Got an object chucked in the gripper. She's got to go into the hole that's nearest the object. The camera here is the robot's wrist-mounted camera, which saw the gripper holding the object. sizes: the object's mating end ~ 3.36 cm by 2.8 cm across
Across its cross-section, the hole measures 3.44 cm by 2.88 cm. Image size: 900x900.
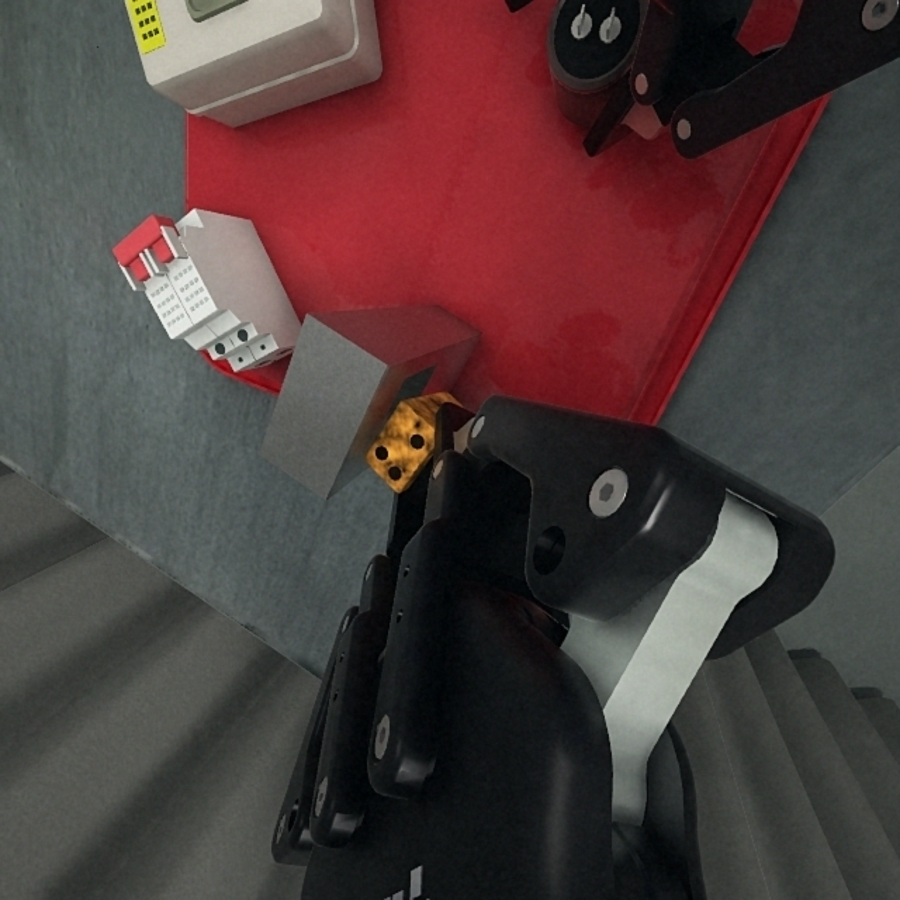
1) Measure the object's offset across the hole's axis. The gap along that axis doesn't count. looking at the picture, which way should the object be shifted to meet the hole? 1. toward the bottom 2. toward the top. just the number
2
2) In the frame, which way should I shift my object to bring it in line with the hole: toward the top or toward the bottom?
top
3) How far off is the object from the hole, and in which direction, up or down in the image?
7 mm down
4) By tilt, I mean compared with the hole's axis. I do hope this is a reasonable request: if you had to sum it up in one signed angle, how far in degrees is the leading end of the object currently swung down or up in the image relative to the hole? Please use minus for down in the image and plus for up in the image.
+10°
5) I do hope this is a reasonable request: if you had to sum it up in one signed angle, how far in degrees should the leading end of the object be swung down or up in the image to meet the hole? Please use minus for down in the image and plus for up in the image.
-10°
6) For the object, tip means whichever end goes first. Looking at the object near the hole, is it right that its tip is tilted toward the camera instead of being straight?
No
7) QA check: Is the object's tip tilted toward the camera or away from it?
The tip is tilted 7° away from the camera.
